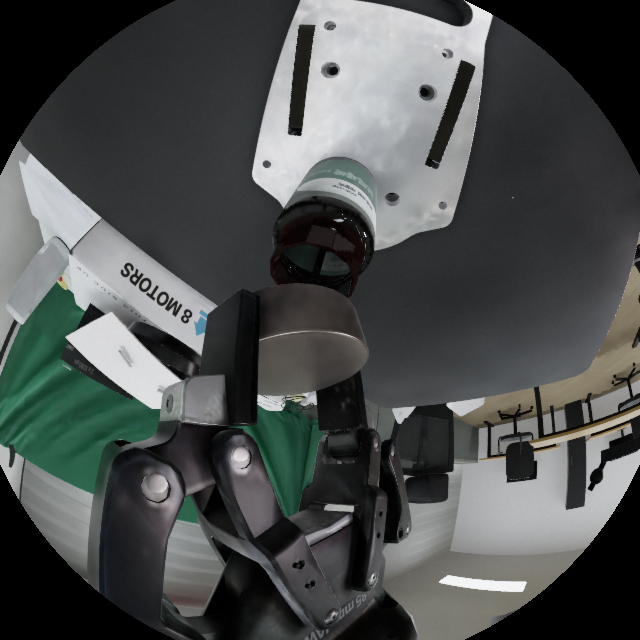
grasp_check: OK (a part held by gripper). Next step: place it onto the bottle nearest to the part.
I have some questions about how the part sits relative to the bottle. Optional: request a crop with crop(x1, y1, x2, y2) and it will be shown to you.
crop(130, 90, 460, 420)
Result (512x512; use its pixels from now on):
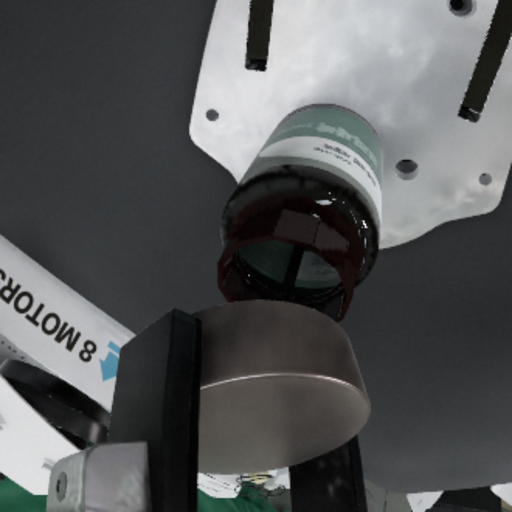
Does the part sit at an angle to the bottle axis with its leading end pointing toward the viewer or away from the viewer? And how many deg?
Away, 6°
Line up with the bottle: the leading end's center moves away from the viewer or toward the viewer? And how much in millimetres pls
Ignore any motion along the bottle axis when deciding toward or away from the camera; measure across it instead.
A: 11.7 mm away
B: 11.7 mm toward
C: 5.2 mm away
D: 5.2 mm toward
A
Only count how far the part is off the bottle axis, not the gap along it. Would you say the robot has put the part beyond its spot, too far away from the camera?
No
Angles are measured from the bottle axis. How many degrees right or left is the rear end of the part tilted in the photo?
21° right.
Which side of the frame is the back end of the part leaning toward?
Right
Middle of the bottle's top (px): (282, 291)
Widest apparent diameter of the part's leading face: 211 px
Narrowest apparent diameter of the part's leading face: 119 px
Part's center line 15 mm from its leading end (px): (254, 426)
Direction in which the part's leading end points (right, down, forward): [-0.18, -0.81, 0.56]
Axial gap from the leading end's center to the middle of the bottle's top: 41.1 mm
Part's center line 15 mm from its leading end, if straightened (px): (231, 426)
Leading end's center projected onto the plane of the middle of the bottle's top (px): (282, 265)
